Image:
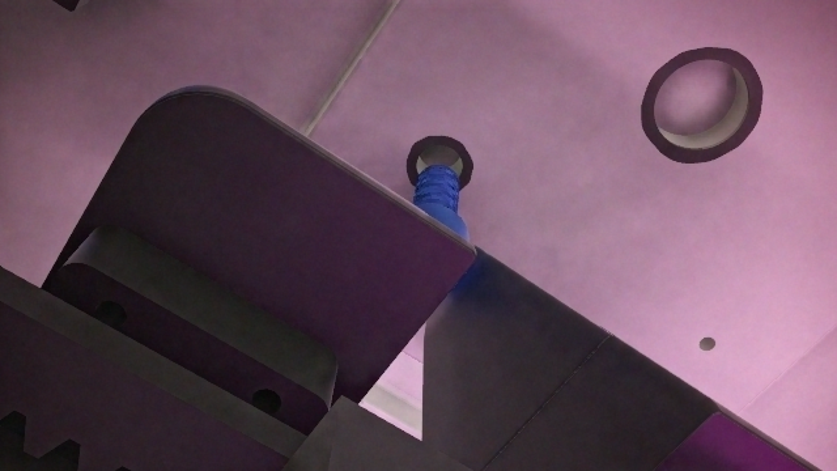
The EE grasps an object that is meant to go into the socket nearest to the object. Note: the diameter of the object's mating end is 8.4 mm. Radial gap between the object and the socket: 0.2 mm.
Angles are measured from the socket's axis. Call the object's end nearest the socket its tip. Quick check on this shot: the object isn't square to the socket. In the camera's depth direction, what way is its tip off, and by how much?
Toward the camera, 4°
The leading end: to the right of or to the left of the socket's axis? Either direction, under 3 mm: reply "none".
none
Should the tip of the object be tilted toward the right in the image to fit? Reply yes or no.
no
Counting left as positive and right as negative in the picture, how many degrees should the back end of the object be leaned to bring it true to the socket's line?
-2°
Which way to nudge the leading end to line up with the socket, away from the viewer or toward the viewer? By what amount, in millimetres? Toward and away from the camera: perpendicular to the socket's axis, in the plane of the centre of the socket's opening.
Toward, 3.0 mm
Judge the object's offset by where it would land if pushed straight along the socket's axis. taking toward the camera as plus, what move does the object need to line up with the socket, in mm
+3.0 mm
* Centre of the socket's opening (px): (439, 166)
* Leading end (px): (438, 183)
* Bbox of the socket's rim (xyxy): [416, 145, 462, 188]
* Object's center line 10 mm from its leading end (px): (435, 209)
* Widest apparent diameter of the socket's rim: 46 px
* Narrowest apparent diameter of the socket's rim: 43 px
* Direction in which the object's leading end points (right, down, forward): [0.07, -0.51, 0.86]
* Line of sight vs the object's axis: 27°
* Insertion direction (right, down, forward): [0.03, -0.45, 0.89]
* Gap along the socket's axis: 1.1 mm
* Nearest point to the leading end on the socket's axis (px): (439, 169)
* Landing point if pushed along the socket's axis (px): (438, 181)
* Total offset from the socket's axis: 3.0 mm
